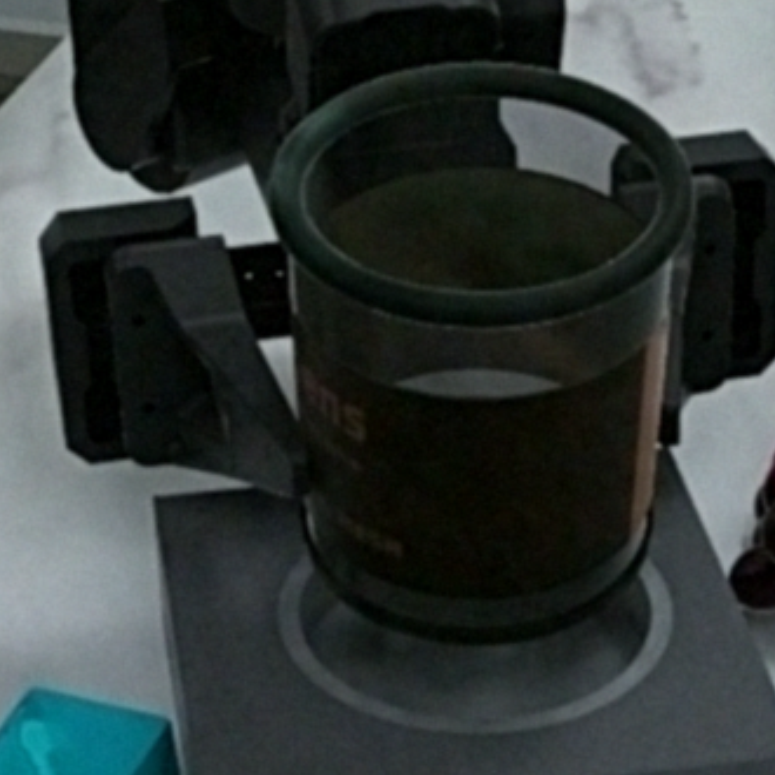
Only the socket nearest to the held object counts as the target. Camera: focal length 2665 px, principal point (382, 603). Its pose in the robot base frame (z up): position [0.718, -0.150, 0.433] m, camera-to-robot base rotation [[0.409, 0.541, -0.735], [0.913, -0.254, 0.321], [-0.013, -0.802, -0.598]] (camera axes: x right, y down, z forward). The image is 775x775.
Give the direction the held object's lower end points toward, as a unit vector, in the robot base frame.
[-0.12, 0.06, -0.99]
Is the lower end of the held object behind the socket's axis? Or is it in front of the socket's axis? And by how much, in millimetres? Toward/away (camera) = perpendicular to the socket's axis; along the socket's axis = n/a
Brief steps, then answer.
Lower end at (476, 523), socket at (474, 607)
Gap along the axis ≈ 25.4 mm
Pushed straight in, it lands at (475, 608)
Its miss has a component of 1.0 px toward the viewer
Scale that way ≈ 2.45 px/mm
Offset = 1.0 / 2.45 = 0.4 mm
So: 0.4 mm in front
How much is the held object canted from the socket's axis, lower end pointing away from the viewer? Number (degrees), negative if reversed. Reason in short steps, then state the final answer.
Lower end at (476, 523)
50 mm back along its center line: (478, 360)
If it were straight, that would be at (478, 343)
The difference has a component of 15.3 px toward the viewer
At about 2.3 px/mm, that's 15.3 / 2.3 = 6.7 mm
Its rear end leans asin(6.7 / 50) = 8° that way, so its lower end points away from the viewer
So: 8
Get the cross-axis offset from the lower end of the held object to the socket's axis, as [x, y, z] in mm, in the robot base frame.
[-0.5, 0.0, 0.0]
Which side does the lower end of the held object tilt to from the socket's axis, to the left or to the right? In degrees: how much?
0 degrees
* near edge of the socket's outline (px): (473, 719)
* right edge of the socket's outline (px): (651, 609)
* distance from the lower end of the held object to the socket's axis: 0.5 mm
